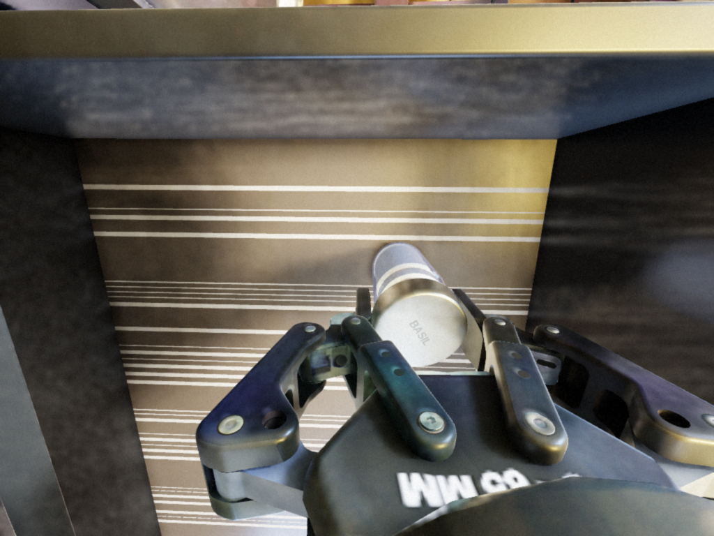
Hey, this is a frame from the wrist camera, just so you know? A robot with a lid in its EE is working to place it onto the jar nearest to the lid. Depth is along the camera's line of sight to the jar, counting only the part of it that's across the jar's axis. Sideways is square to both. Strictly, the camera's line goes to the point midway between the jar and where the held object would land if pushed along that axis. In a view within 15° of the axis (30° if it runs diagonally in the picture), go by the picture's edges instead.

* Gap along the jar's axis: 24.2 mm
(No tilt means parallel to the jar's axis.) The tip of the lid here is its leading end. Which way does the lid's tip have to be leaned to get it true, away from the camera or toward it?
Away
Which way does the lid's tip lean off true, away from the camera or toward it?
Toward
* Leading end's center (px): [414, 315]
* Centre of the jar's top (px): [410, 299]
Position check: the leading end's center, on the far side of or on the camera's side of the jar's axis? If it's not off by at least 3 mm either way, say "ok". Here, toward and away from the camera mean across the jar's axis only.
ok
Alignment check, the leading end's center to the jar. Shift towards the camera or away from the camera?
Away
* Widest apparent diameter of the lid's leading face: 88 px
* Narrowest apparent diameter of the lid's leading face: 70 px
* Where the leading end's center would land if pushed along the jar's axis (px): [408, 298]
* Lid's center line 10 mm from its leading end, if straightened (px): [418, 324]
